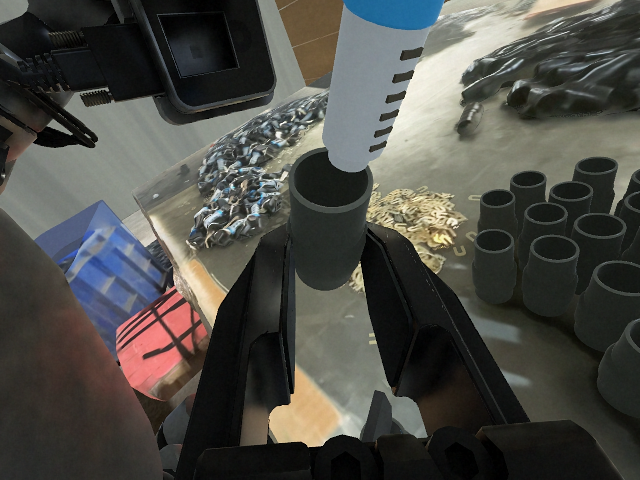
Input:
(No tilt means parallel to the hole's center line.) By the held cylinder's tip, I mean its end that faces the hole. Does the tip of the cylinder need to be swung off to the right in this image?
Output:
Yes.
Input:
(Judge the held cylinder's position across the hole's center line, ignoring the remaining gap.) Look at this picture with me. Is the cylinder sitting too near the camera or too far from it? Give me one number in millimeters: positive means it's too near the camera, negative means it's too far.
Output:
-4.6 mm
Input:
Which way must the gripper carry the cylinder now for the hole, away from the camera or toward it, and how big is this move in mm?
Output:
Toward the camera, 4.6 mm.
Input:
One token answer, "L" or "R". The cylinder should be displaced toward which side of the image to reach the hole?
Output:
L
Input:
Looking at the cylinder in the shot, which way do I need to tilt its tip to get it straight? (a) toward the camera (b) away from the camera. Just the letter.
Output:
b
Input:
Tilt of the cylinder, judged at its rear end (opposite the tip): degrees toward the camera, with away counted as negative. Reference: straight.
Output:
-5°
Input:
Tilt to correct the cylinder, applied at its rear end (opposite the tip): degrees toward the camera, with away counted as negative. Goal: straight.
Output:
5°
